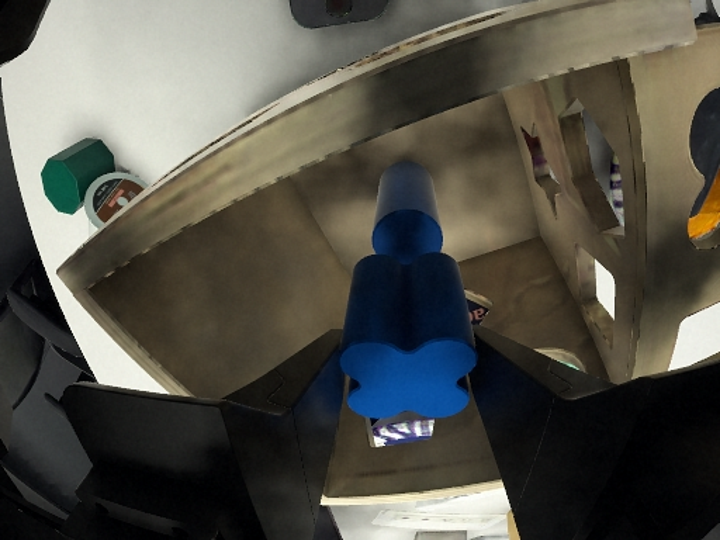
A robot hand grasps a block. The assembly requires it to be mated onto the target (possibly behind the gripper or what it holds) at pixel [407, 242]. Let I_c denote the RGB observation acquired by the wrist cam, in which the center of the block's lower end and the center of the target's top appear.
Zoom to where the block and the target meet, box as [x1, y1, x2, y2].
[290, 150, 600, 460]
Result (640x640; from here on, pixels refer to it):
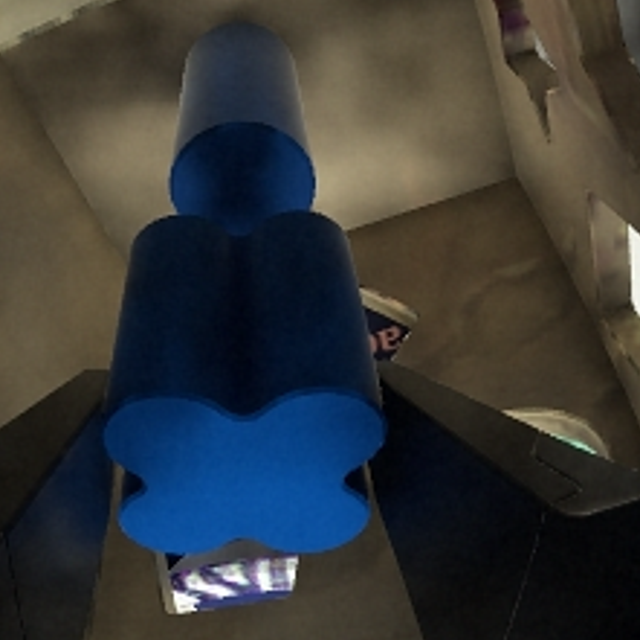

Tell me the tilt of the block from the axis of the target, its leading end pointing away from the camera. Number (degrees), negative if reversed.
1

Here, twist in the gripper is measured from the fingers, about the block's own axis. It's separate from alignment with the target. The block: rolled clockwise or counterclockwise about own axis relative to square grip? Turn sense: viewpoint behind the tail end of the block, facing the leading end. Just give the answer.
counterclockwise

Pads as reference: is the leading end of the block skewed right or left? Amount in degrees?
right, 4 deg

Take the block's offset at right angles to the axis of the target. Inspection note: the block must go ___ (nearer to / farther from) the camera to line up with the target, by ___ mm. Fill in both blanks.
Nearer to, 5.9 mm

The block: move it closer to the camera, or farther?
Closer

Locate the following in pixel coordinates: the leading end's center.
x=241, y=300

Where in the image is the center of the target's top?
x=242, y=190

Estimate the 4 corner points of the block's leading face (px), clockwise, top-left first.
x=124, y=214, x=353, y=206, x=339, y=372, x=146, y=377

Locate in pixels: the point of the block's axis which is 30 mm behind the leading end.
x=243, y=433

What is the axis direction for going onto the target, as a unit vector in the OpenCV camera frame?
[0.10, -0.59, 0.80]

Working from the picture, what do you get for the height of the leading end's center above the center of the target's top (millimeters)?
26.0 mm

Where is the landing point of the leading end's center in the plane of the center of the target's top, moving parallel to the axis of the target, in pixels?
x=241, y=215
